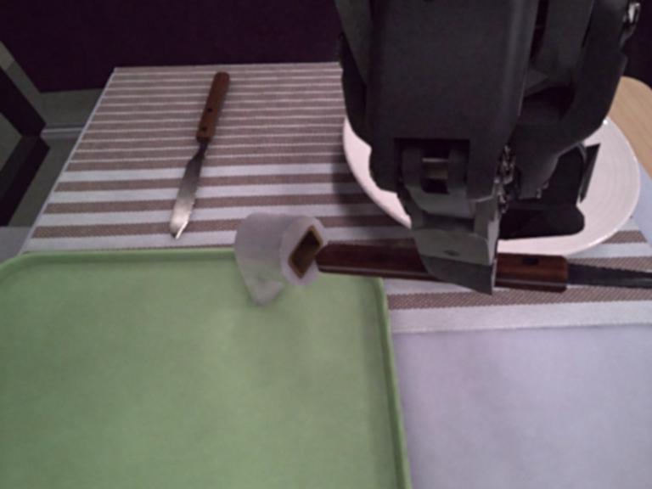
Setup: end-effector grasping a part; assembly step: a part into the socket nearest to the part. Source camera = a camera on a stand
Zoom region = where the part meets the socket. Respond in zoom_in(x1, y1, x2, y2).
zoom_in(250, 180, 430, 360)
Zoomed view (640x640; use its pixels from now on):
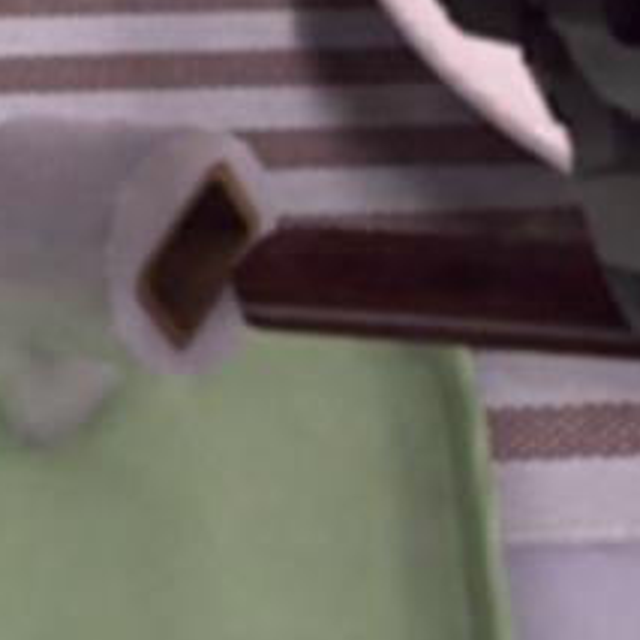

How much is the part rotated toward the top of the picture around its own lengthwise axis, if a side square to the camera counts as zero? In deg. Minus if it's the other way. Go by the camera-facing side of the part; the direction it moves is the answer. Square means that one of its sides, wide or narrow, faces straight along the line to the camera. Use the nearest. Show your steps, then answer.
Across its leading end, its midline runs from (243,249) to (258,300)
Square to the camera, that would run from (253,244) to (248,305)
So it's rolled about 35° toward the bottom of the picture
Answer: -35

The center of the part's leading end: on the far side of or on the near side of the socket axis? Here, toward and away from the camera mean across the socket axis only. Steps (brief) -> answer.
Leading end at (251,275), socket at (200,254)
Gap along the axis ≈ 7.5 mm
Pushed straight in, it lands at (209,267)
Its miss has a component of 10.9 px to the far side
Scale that way ≈ 4.5 px/mm
Offset = 10.9 / 4.5 = 2.4 mm
Answer: far side

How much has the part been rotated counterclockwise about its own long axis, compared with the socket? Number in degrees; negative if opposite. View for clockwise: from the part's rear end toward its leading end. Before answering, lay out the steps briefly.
Across its leading end, its midline runs from (243,249) to (258,300)
Matched to the socket, that would run from (239,255) to (262,293)
So it's rolled about 19° clockwise
Answer: -19

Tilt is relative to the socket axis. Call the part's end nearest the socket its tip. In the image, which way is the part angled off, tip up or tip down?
Tip down

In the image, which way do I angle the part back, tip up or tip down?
Tip up

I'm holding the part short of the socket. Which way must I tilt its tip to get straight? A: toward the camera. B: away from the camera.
B

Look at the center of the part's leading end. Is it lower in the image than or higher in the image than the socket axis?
lower

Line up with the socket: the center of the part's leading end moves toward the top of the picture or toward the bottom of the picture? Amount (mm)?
up, 1.5 mm
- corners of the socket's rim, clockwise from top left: (216,169), (253,230), (184,339), (142,281)
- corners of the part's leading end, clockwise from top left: (267,224), (281,274), (234,327), (218,275)
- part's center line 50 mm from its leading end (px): (609,304)
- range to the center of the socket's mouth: 17.5 cm
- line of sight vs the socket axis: 51°
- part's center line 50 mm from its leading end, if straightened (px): (595,337)
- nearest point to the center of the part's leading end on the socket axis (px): (242,261)
